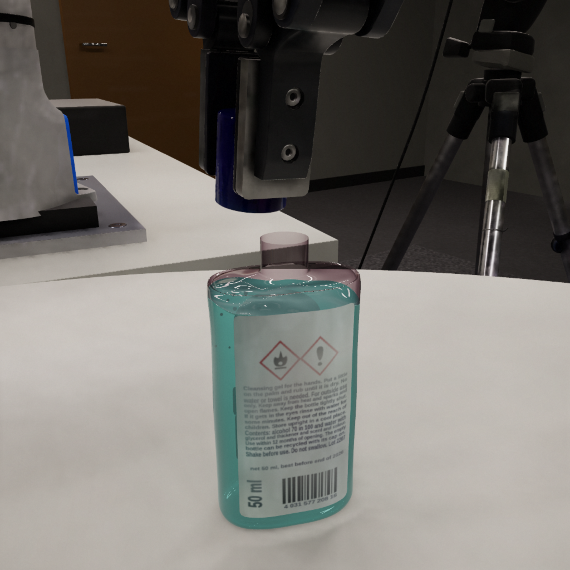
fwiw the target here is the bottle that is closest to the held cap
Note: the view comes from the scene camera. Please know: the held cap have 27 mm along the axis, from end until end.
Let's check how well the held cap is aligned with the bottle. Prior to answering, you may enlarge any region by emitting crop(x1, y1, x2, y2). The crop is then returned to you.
crop(140, 160, 340, 360)
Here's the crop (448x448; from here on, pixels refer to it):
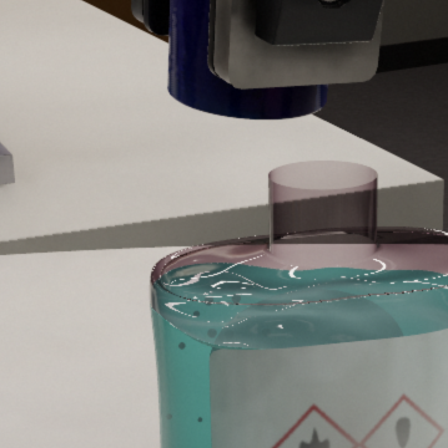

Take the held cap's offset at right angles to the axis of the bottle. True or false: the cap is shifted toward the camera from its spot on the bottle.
False

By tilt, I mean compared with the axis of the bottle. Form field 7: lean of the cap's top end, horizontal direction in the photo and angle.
Right, 6°

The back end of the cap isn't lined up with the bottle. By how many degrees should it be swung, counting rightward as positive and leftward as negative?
-6°

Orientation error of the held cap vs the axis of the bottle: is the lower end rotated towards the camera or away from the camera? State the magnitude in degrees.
5° away

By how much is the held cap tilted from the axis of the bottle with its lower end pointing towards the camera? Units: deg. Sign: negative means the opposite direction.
-5
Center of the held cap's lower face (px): [247, 95]
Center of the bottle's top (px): [324, 247]
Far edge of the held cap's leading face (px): [249, 73]
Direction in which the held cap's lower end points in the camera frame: [-0.10, 0.90, 0.42]
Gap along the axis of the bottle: 20.3 mm
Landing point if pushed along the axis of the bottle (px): [251, 233]
